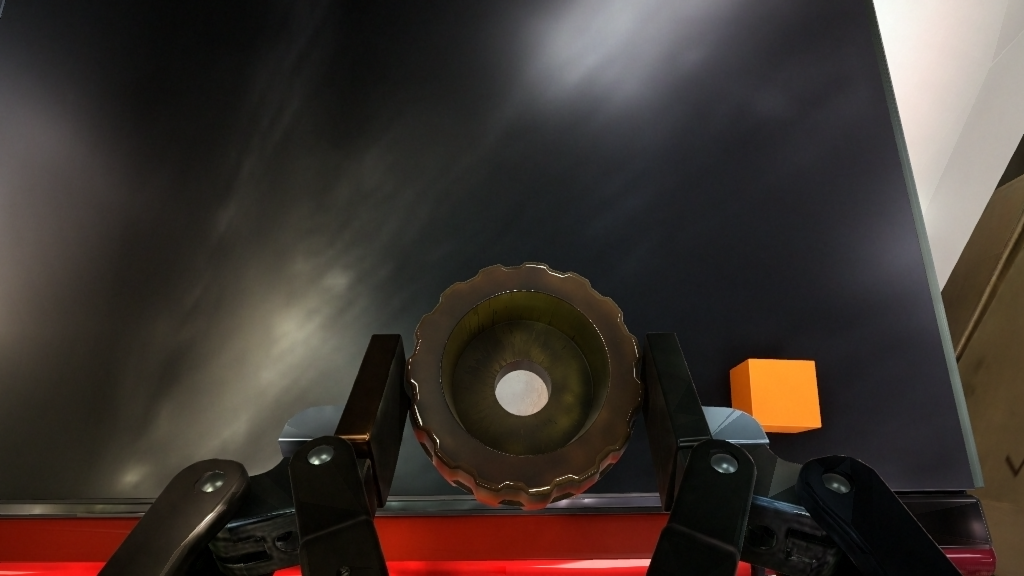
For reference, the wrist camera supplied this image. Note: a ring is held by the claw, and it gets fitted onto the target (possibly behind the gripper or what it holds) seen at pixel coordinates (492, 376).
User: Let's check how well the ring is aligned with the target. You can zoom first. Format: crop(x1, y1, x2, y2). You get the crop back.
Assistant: crop(360, 260, 650, 550)
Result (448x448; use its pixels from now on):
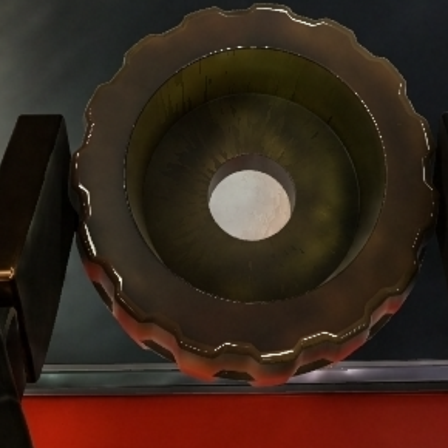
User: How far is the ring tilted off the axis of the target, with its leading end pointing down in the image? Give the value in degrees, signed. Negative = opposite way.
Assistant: +5.3
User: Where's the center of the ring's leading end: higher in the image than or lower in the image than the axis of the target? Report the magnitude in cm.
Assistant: lower, 0.71 cm
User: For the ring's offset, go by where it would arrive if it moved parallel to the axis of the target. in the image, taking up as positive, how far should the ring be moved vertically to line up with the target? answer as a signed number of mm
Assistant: +7.1 mm
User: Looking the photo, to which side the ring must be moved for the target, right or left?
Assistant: Left
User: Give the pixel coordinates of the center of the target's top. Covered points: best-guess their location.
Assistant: (203, 180)
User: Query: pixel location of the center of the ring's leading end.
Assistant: (249, 211)
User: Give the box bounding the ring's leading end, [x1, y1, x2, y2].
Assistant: [83, 57, 413, 386]
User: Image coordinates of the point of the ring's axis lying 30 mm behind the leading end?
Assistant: (255, 170)
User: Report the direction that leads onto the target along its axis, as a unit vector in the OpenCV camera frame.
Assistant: [0.01, 0.29, 0.96]
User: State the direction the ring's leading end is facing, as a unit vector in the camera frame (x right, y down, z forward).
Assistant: [-0.02, 0.38, 0.93]
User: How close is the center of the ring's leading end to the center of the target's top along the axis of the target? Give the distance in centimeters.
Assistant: Unclear when looking along the axis: probably 0.00 to 2.00 cm. A look from the side would settle it.
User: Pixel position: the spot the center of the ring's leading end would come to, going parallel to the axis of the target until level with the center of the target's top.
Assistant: (248, 216)
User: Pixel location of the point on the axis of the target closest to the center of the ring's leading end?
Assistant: (202, 173)
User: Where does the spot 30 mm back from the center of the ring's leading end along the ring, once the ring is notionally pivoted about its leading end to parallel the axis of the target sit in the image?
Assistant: (250, 188)
